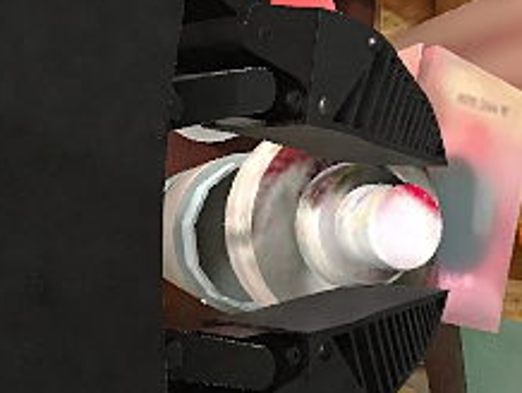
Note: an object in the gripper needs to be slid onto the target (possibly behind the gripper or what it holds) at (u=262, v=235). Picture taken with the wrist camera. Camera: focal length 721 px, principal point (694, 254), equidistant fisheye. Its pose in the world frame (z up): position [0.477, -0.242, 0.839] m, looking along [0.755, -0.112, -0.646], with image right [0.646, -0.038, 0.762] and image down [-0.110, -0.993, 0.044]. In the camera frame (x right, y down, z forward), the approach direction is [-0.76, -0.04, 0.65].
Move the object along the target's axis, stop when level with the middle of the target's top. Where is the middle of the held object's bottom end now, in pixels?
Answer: (276, 223)

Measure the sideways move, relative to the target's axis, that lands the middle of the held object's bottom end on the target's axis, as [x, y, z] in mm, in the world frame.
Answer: [-5.6, -3.8, 0.0]

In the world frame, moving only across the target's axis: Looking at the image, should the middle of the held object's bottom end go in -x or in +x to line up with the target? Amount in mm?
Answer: -x, 5.6 mm

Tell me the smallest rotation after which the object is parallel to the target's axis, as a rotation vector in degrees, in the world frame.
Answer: [0, -2, 0]

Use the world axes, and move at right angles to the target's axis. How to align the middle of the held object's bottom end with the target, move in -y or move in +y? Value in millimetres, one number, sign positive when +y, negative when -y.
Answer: -3.8

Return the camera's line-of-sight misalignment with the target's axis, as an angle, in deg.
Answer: 15°

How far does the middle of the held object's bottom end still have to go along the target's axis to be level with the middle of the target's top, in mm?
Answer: Hard to tell at this size: about 42 to 70 mm. A closer look would settle it.

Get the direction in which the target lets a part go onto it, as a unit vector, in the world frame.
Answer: [0.00, 0.00, -1.00]

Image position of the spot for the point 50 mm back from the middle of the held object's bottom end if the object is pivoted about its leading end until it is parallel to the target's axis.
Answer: (390, 226)

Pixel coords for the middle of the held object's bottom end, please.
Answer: (321, 224)

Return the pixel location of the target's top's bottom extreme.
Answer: (259, 313)

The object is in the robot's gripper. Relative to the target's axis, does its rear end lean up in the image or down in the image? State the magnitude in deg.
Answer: 0°

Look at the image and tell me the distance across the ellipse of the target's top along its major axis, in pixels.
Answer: 155 px

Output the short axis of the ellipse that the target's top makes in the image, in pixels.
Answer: 139 px

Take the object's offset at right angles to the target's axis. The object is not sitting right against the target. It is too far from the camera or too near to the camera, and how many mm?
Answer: Too far from the camera, by 4.9 mm.

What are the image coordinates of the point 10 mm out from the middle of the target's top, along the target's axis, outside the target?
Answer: (269, 236)

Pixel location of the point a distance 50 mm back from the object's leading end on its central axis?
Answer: (396, 226)

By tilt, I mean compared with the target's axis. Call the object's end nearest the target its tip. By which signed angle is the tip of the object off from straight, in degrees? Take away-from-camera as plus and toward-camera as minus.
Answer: -2°

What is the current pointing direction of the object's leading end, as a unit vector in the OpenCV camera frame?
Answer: [-0.78, -0.04, 0.62]
